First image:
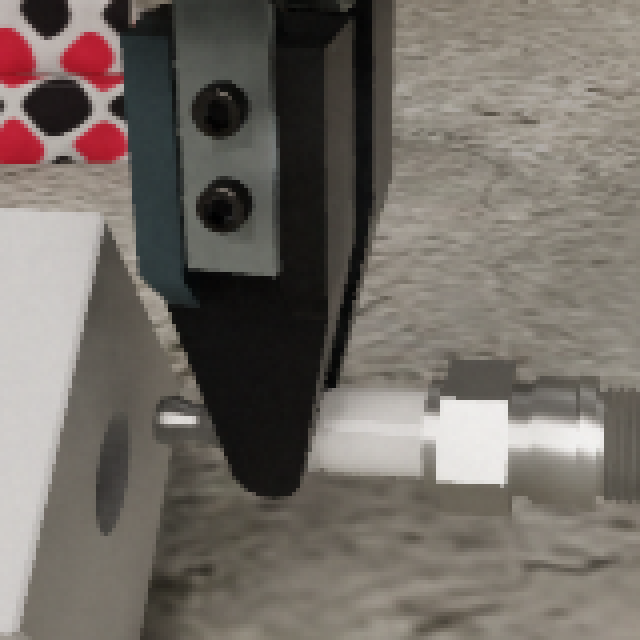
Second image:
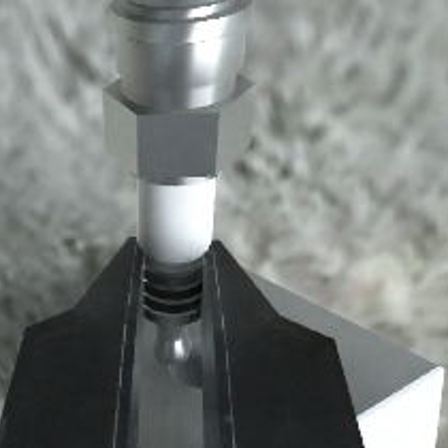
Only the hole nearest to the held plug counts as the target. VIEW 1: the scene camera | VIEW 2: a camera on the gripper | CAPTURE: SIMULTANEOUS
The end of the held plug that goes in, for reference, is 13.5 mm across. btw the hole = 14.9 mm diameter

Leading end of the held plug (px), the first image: (161, 420)
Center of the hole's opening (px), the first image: (113, 471)
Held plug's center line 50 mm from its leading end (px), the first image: (563, 441)
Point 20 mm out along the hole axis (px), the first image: (279, 480)
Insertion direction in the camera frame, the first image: [-1.00, -0.06, -0.01]
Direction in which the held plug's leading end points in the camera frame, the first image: [-0.99, -0.02, 0.14]
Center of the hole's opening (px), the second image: (214, 359)
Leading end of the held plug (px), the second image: (171, 353)
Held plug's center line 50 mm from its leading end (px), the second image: (179, 36)
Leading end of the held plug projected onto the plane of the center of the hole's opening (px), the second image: (174, 374)
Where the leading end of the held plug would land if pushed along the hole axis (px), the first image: (126, 418)

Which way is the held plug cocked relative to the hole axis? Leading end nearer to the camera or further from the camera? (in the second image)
Further

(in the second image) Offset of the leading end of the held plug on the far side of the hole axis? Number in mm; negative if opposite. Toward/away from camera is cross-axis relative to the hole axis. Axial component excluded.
-3

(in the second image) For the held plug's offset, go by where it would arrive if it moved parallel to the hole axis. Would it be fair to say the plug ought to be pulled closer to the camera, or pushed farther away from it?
pushed

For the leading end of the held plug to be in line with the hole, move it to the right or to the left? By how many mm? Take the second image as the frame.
Right, 7 mm

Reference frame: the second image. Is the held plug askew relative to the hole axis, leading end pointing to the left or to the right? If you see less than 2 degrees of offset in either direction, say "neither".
Left

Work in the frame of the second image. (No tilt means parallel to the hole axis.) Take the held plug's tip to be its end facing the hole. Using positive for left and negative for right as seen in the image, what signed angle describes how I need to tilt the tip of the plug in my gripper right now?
-7°
